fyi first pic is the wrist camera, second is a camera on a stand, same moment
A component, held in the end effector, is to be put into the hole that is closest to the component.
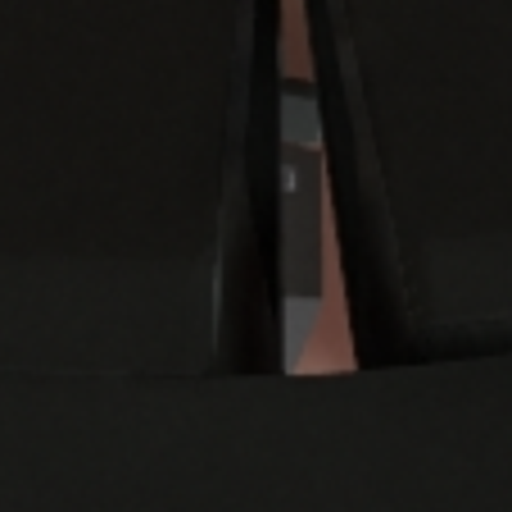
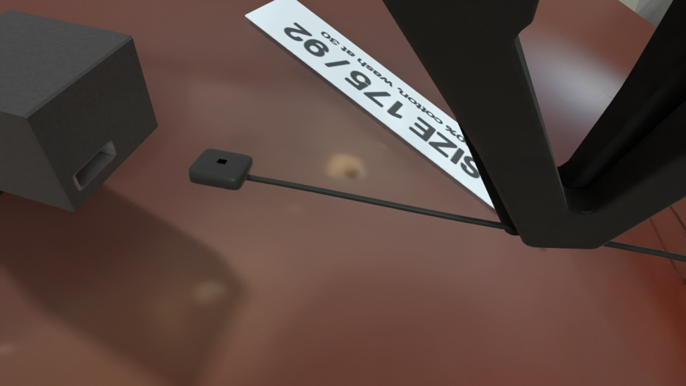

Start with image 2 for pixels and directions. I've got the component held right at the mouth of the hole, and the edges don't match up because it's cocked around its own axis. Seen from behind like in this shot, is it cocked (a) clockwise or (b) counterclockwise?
a
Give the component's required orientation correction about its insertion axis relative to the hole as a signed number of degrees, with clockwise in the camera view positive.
-15°
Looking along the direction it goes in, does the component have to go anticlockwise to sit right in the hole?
Yes
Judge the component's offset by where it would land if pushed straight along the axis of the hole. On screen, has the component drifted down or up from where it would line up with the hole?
Up
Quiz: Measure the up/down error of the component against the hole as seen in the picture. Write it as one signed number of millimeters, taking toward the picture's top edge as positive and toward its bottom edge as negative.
+6.0 mm
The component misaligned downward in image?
No
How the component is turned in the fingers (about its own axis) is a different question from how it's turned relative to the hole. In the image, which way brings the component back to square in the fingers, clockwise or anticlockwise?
anticlockwise
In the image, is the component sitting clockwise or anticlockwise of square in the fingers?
clockwise
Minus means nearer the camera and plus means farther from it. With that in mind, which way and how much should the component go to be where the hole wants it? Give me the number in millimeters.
+7.6 mm
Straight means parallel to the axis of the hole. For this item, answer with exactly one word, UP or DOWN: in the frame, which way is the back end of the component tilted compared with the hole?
UP
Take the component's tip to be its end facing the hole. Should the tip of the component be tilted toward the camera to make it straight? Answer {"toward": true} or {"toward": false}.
{"toward": false}
